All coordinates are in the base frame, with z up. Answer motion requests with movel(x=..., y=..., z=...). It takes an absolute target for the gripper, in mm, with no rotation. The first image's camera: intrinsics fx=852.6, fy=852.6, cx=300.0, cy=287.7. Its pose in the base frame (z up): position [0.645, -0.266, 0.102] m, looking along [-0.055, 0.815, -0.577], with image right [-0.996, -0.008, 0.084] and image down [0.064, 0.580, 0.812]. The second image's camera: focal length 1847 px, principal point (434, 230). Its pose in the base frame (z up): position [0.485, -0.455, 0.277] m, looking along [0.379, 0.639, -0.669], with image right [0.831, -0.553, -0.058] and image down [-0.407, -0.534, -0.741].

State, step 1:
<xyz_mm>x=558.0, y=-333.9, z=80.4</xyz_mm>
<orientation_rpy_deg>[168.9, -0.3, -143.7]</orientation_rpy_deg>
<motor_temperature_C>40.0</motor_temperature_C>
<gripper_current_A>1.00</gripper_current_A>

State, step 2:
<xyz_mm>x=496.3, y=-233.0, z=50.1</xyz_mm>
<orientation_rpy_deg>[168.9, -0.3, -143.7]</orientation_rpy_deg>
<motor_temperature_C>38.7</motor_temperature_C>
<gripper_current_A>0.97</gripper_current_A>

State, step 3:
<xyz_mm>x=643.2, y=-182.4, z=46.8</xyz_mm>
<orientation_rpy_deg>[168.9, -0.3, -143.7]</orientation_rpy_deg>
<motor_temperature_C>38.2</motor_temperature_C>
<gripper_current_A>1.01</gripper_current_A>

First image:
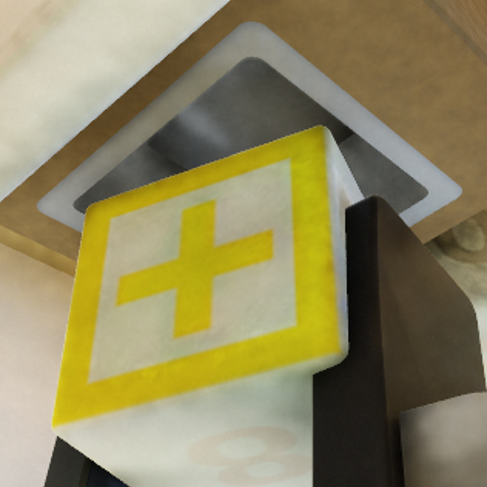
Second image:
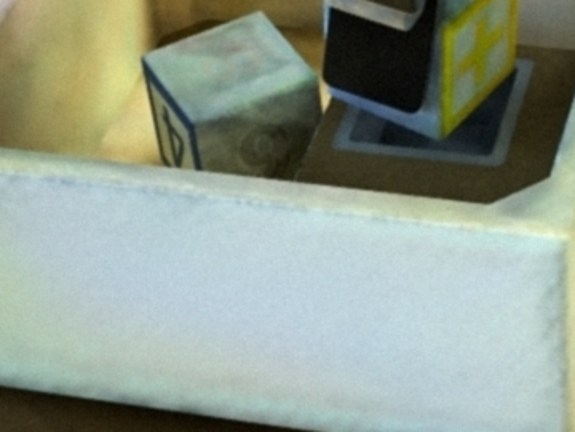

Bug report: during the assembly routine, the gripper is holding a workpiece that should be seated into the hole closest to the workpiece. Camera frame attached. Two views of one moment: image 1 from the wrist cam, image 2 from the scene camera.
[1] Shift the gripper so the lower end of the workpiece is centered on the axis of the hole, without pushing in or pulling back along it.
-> movel(x=643.1, y=-187.4, z=46.8)
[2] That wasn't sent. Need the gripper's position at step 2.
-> x=496.3, y=-233.0, z=50.1
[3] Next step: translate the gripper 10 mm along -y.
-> movel(x=643.2, y=-192.4, z=46.8)
